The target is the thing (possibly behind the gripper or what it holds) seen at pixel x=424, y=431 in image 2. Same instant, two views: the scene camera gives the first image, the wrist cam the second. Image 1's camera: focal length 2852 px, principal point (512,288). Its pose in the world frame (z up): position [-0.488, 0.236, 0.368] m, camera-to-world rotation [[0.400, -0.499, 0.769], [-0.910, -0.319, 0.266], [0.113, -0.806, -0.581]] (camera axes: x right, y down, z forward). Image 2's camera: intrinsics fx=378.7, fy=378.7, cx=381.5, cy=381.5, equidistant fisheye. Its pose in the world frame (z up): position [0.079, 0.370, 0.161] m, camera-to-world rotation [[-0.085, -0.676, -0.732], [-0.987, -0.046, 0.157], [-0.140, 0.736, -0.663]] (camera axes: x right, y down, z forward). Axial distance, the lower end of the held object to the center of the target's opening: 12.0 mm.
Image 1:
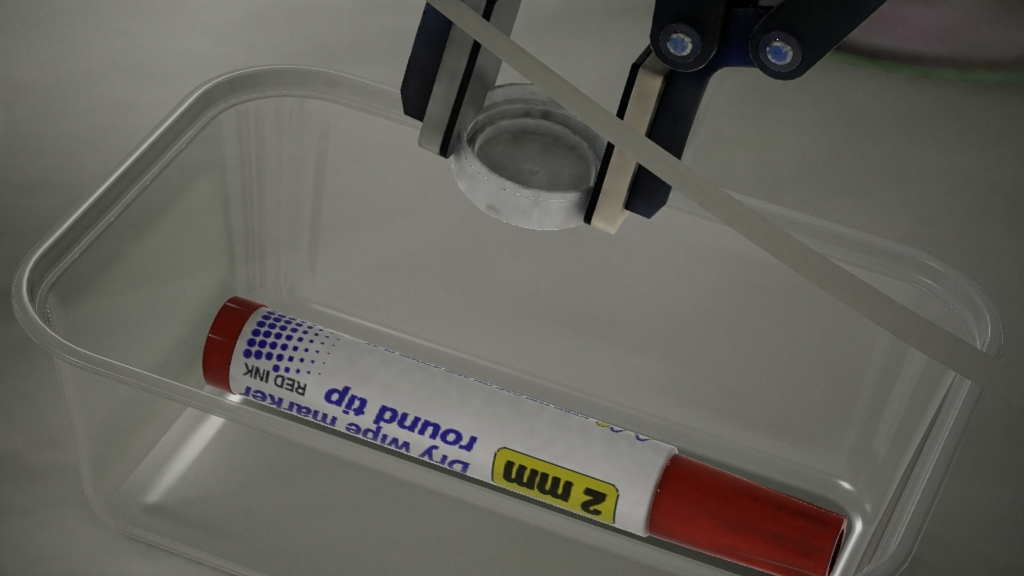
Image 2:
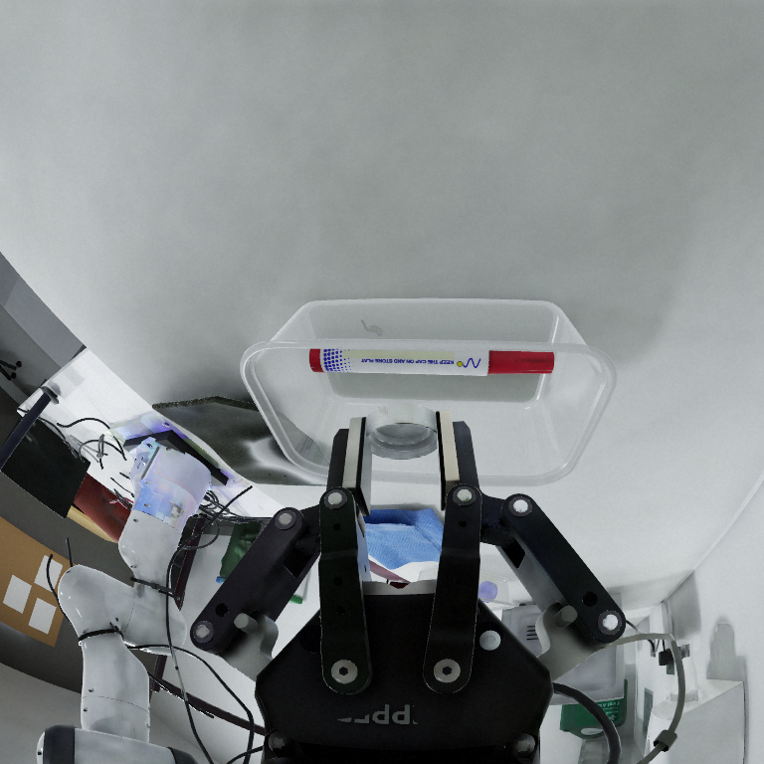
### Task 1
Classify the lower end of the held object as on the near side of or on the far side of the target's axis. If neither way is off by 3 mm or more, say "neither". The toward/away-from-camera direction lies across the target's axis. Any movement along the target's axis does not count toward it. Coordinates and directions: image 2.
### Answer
near side
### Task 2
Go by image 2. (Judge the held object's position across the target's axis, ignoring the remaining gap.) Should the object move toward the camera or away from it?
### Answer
away
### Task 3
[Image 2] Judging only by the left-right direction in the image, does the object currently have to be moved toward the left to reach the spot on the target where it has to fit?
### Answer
No
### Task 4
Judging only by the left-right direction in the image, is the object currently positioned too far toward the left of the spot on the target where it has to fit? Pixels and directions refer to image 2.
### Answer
Yes
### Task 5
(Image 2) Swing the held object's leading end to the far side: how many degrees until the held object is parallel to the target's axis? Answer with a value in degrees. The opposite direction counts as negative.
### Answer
5
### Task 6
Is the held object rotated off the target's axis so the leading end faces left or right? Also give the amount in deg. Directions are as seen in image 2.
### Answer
8 deg left
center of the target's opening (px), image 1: (519,299)
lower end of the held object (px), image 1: (531,174)
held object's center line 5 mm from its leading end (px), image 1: (536,155)
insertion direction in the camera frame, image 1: [-0.11, 0.81, 0.58]
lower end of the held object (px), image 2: (401,422)
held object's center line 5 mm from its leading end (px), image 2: (402,432)
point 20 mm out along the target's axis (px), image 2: (421,466)
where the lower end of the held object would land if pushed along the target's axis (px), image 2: (404,401)
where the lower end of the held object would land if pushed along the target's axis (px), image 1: (524,225)
